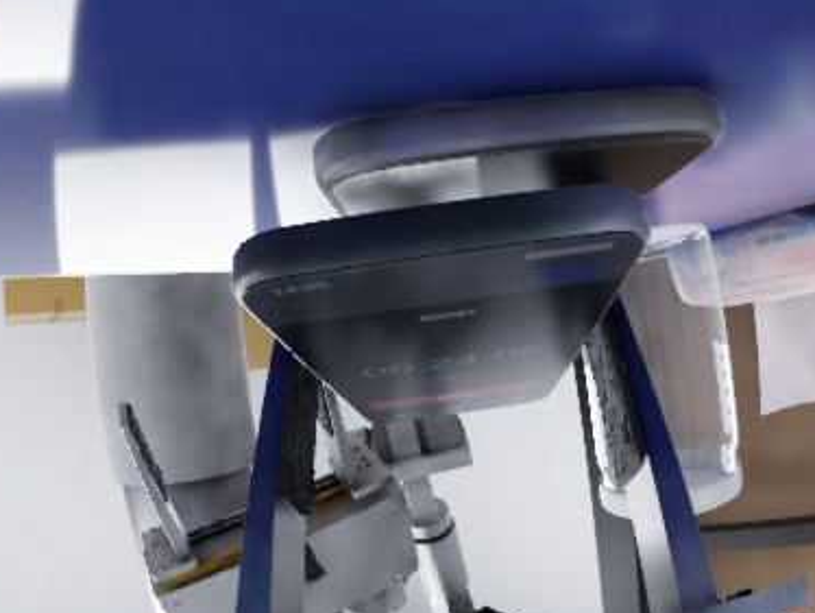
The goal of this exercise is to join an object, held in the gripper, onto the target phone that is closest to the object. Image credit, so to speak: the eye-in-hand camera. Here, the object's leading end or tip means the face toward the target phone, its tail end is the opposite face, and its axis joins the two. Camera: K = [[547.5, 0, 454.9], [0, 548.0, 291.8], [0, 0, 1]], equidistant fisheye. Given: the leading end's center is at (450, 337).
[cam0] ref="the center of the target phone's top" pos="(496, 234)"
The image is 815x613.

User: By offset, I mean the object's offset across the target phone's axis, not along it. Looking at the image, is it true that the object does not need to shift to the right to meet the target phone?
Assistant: No

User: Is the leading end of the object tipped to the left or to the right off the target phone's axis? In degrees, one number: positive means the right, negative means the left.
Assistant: -1

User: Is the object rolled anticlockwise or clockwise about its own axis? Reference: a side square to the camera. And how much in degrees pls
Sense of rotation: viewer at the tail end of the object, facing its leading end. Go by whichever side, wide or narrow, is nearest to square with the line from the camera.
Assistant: 1° clockwise

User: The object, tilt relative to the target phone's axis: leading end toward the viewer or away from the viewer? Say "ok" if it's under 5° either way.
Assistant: away

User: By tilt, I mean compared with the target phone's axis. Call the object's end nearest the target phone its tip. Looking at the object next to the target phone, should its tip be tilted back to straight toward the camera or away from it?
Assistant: Its tip should be tilted back toward the camera.

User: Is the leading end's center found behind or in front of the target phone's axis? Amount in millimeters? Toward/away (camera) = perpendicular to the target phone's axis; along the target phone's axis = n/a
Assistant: Hard to tell from this view: somewhere between 14.0 mm in front and 2.0 mm behind. A closer look or another angle would help.
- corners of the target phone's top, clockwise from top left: (307, 178), (745, 129), (562, 256), (389, 281)
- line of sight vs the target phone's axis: 80°
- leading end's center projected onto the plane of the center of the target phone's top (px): (435, 240)
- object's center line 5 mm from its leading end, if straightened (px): (452, 354)
